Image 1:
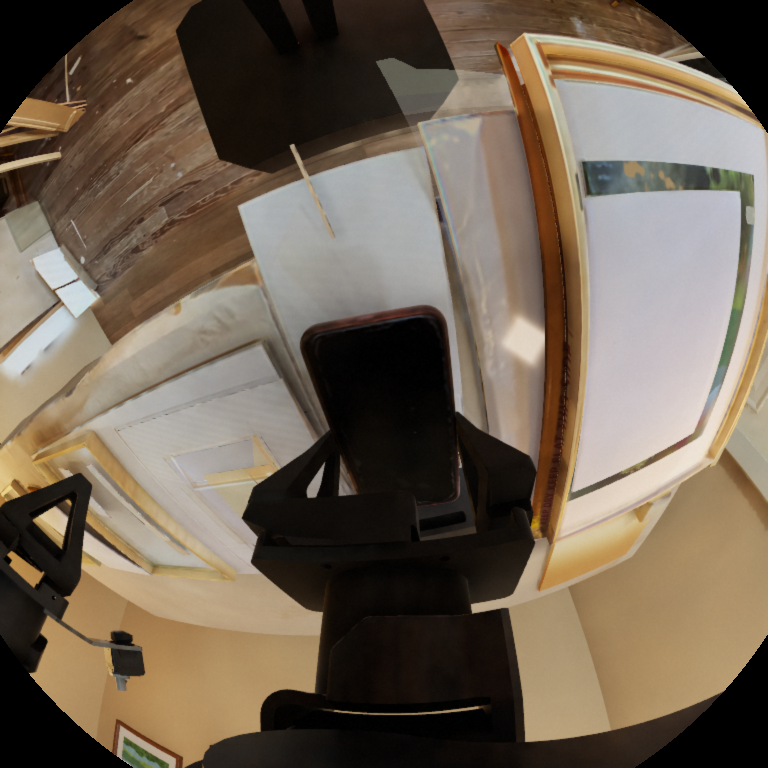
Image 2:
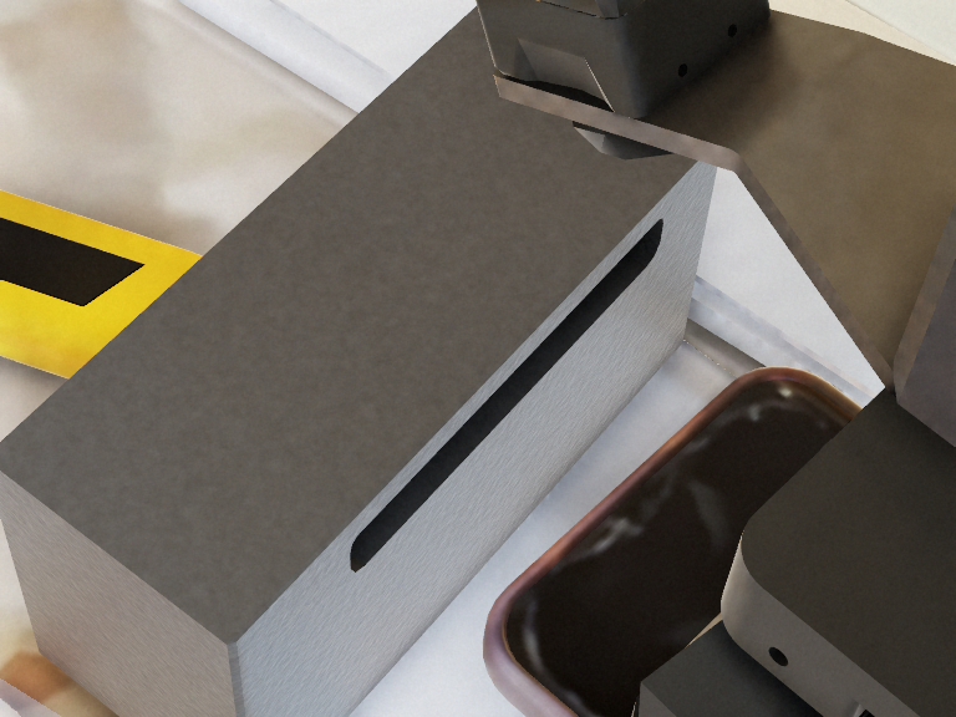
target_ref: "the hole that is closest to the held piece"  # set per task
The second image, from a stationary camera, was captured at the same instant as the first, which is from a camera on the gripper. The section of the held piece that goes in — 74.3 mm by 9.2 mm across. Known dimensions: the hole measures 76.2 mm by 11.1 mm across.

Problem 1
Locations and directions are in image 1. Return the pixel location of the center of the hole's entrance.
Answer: (418, 525)
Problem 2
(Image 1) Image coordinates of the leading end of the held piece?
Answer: (411, 503)
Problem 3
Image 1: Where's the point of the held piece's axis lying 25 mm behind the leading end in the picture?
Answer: (407, 484)
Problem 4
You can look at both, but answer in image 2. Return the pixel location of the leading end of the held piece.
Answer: (618, 490)
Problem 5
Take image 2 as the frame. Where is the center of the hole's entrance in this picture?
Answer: (513, 389)
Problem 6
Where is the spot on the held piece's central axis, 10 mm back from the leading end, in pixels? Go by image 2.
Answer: (668, 531)
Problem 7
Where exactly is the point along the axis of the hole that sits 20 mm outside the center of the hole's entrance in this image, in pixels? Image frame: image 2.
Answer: (620, 462)
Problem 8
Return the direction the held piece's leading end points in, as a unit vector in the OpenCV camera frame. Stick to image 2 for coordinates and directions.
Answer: [-0.73, -0.59, 0.35]
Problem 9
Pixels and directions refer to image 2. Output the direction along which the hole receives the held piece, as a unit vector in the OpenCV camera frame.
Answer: [-0.78, -0.53, 0.32]
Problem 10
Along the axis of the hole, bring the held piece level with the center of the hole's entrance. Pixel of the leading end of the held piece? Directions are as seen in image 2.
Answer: (513, 418)
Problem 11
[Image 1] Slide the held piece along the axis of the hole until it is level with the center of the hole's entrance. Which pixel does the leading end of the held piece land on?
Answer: (416, 516)
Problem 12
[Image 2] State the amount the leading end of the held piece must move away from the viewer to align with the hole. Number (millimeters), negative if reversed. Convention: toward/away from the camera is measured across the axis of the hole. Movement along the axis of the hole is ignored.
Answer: -8.0
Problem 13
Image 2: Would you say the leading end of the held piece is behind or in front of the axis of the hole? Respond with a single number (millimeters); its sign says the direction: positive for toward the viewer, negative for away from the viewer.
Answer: -8.0
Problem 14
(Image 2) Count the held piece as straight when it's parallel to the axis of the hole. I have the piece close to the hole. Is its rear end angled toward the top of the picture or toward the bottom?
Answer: Bottom
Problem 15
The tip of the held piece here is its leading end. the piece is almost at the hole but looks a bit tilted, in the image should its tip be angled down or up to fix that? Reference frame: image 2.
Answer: its tip should be angled down.
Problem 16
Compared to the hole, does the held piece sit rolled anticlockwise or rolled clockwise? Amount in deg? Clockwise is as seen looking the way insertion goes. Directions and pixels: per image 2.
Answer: 3° clockwise
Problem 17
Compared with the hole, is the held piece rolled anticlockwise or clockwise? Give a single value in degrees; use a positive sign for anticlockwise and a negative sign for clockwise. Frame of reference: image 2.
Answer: -3
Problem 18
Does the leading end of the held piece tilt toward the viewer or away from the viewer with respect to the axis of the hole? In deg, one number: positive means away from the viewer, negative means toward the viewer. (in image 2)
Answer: 2
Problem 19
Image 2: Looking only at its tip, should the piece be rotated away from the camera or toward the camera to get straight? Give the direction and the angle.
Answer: Toward the camera, 2°
